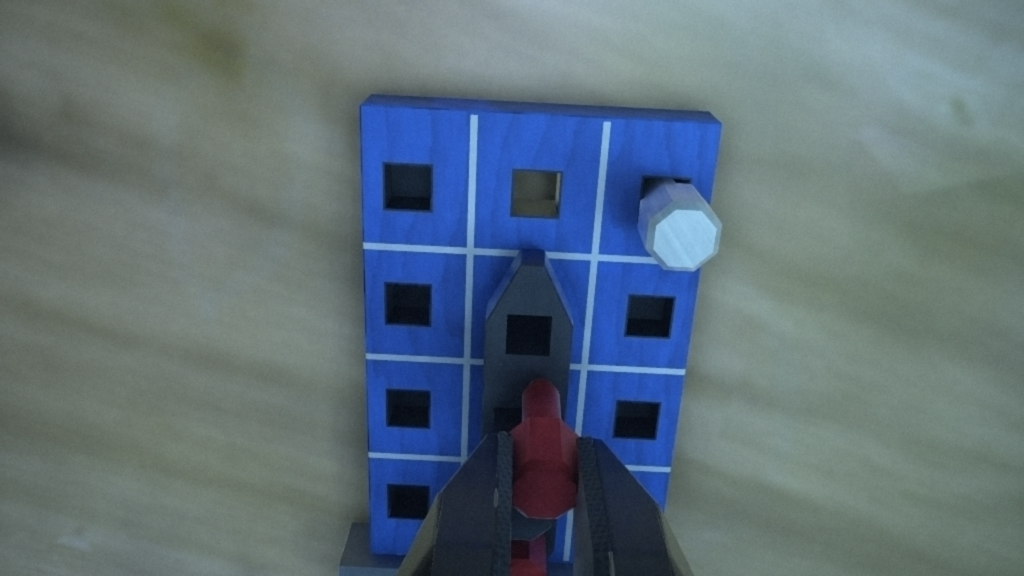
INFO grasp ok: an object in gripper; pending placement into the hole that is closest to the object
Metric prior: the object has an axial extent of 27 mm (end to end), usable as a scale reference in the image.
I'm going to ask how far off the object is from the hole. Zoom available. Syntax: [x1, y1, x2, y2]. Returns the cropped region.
[370, 290, 640, 560]
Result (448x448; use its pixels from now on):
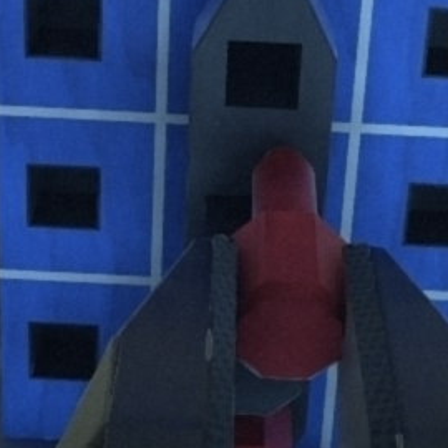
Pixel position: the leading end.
[282, 161]
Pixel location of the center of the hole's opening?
[263, 75]
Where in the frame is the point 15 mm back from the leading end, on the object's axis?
[286, 252]
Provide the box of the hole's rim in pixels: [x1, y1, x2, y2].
[224, 39, 302, 110]
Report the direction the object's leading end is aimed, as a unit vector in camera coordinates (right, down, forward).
[0.01, -0.46, 0.89]
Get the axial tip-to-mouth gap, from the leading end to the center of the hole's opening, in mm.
1.5
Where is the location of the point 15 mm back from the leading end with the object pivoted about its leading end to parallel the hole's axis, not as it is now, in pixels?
[285, 242]
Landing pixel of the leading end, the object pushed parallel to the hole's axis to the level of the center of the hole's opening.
[282, 154]
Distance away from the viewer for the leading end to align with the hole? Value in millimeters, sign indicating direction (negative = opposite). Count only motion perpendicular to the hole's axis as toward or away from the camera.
-9.3
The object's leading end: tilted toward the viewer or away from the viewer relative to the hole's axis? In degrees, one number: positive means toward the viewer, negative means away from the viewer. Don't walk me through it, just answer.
4.3
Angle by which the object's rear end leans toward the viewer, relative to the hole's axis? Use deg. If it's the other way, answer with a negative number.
-4.3
